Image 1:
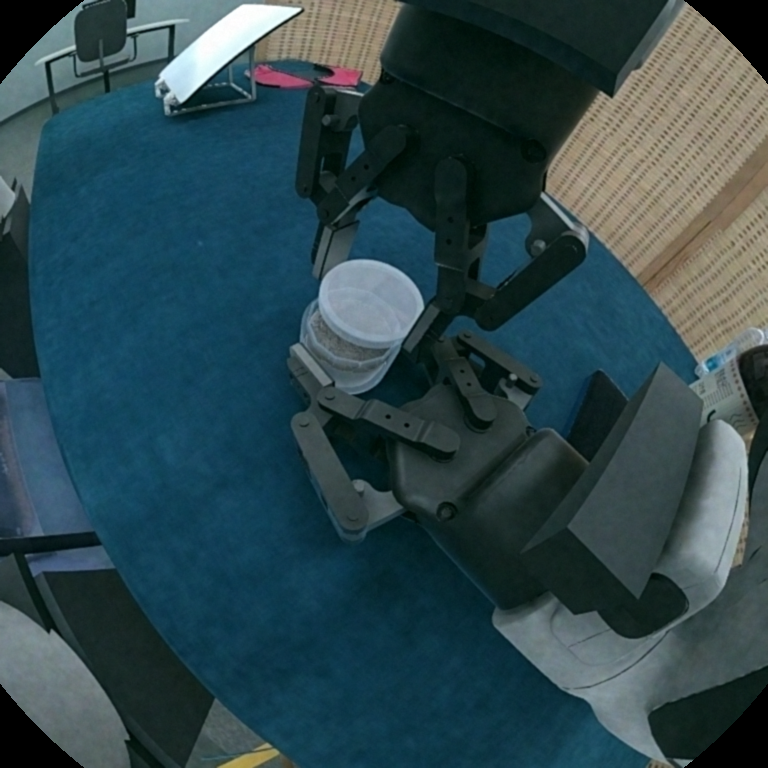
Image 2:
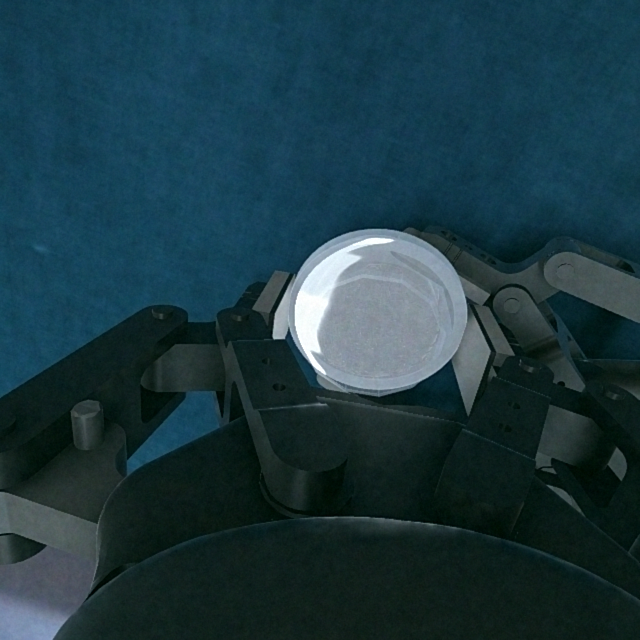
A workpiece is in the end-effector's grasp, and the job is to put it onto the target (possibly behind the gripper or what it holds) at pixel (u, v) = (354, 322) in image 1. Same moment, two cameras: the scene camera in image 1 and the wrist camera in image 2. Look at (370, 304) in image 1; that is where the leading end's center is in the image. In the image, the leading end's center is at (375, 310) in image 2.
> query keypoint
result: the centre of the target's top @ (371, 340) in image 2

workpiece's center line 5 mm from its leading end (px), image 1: (372, 298)
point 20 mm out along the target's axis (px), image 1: (362, 299)
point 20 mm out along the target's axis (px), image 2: (369, 371)
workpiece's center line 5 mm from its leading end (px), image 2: (375, 318)
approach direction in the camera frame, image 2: [0.13, -0.50, 0.86]
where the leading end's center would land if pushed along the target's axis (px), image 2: (375, 305)
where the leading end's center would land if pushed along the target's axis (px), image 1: (369, 308)

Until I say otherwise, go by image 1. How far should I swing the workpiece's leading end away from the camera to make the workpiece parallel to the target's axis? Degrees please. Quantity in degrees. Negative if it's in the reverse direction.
-1

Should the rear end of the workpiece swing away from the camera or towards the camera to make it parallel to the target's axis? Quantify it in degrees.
1° away

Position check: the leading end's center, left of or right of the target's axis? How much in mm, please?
5 mm right

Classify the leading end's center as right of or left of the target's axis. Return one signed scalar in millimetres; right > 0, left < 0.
+5

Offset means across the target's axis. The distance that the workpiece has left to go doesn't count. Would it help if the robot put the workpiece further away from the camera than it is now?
No

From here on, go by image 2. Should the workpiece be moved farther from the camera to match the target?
Yes

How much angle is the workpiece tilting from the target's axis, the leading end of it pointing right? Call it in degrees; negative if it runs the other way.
0
